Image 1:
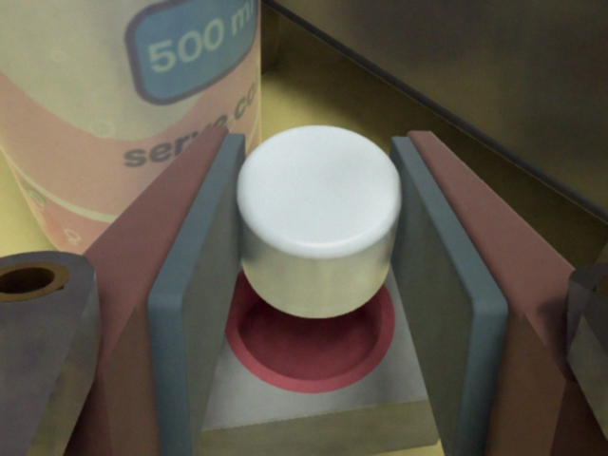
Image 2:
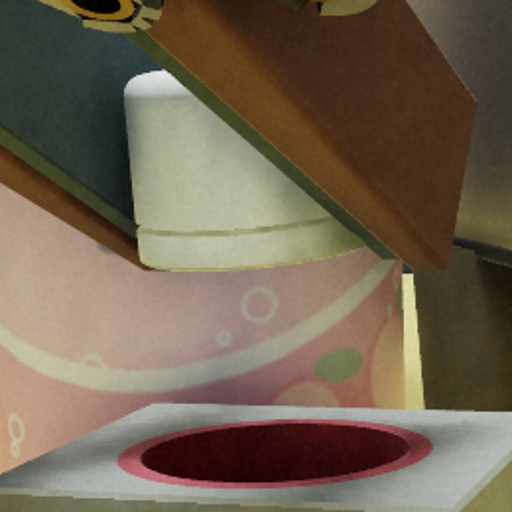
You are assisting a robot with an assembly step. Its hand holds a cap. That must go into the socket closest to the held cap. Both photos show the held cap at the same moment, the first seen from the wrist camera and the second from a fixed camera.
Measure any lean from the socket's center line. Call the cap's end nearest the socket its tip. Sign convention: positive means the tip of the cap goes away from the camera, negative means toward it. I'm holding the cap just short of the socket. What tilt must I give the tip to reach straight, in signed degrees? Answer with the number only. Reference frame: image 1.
-4
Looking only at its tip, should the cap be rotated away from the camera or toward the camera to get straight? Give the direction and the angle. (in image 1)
Toward the camera, 4°
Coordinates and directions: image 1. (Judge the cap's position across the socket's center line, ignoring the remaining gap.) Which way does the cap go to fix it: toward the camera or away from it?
Away from the camera, 2 mm.
